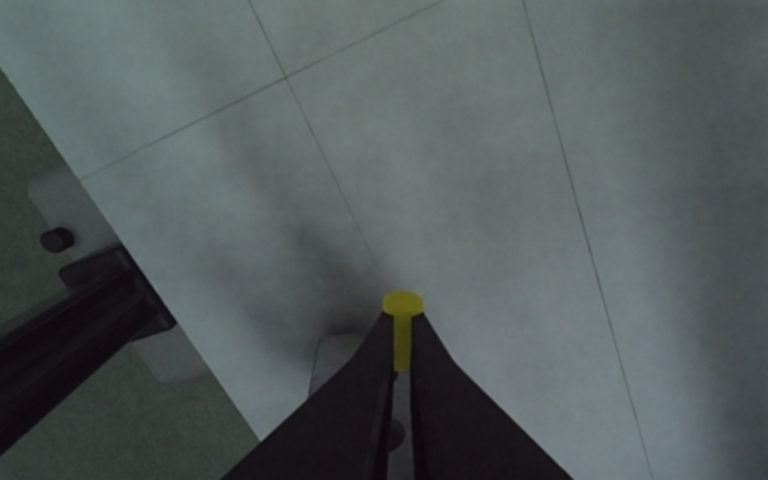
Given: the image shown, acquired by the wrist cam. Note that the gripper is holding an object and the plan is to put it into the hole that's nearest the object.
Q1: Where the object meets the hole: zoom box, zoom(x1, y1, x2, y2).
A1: zoom(270, 200, 550, 480)
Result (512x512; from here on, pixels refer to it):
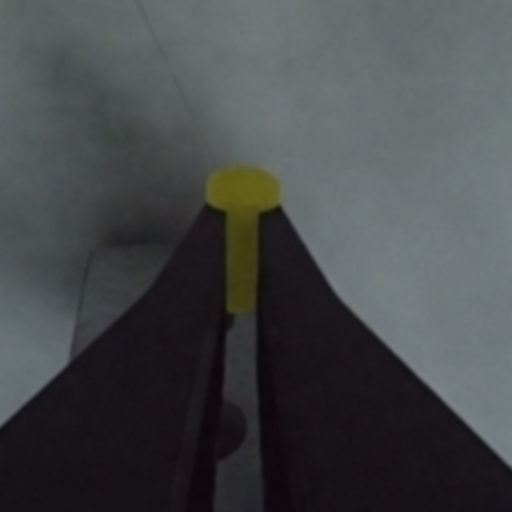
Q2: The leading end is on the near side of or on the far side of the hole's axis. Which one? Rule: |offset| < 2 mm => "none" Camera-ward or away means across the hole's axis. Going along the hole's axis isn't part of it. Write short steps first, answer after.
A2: Leading end at (235, 306), hole at (208, 427)
Gap along the axis ≈ 29.2 mm
Pushed straight in, it lands at (245, 436)
Its miss has a component of 12.6 px to the near side
Scale that way ≈ 4.47 px/mm
Offset = 12.6 / 4.47 = 2.8 mm
=> Near side
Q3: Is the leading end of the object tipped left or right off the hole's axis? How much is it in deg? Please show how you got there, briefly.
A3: Leading end at (235, 306)
20 mm back along its center line: (242, 205)
If it were straight, that would be at (227, 202)
The difference has a component of 14.1 px right
At about 6.32 px/mm, that's 14.1 / 6.32 = 2.2 mm
Its rear end leans asin(2.2 / 20) = 6° that way, so its leading end points left
=> 6° left
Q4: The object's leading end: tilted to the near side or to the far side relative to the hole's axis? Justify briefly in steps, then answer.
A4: Leading end at (235, 306)
20 mm back along its center line: (242, 205)
If it were straight, that would be at (227, 202)
The difference has a component of 3.2 px to the near side
At about 3.33 px/mm, that's 3.2 / 3.33 = 1.0 mm
Its rear end leans asin(1.0 / 20) = 3° that way, so its leading end points to the far side
=> Far side
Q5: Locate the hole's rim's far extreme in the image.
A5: (206, 396)
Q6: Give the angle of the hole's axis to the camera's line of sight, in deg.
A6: 43
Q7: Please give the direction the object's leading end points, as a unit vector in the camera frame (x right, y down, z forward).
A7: [-0.04, 0.92, 0.39]
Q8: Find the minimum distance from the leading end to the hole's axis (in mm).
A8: 7.3
